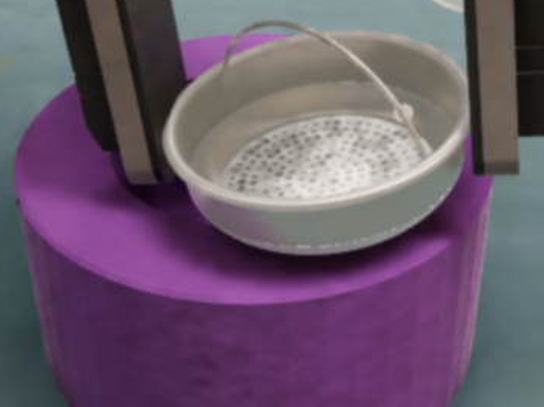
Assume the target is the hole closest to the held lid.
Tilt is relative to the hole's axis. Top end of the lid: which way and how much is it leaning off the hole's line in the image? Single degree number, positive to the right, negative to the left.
-9°
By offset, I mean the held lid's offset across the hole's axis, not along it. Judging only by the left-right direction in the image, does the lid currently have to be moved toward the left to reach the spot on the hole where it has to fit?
Yes
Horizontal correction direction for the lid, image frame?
left
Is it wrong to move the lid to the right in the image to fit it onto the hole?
Yes
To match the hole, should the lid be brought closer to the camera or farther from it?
Farther
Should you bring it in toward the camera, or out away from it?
Out away from it
